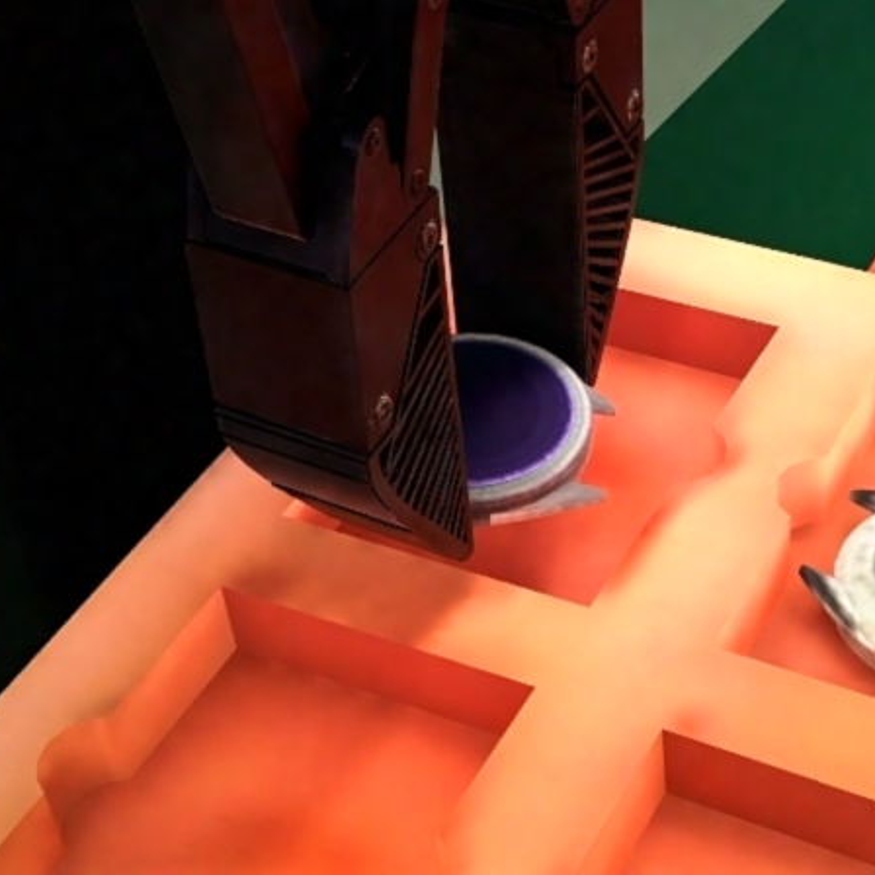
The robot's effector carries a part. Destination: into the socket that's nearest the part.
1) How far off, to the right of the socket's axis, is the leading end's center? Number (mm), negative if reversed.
-13
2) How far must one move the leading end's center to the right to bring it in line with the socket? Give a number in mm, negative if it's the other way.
13
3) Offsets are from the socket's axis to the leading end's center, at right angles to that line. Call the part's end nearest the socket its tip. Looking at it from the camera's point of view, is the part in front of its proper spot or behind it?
front
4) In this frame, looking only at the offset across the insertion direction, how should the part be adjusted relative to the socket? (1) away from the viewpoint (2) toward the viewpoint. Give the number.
1
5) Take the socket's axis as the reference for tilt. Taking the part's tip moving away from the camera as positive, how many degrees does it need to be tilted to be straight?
-2°
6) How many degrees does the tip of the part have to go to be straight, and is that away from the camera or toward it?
2°, toward the camera
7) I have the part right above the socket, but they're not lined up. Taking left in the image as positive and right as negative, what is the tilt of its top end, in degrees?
-4°
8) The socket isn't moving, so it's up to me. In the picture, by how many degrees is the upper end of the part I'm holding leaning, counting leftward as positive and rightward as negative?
-4°
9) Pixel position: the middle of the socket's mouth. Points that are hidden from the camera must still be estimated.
[542, 418]
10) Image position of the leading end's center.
[470, 452]
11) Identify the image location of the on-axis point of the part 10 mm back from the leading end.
[469, 409]
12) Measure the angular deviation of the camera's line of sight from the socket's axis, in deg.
48
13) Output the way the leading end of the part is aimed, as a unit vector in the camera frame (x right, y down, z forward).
[0.00, 0.73, 0.69]
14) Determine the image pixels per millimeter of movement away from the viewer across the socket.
3.6
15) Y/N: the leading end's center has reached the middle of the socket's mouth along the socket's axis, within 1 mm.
no
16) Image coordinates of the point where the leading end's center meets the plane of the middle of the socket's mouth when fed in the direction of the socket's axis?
[476, 501]
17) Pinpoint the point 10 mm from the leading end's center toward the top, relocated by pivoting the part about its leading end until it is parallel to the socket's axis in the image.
[464, 408]
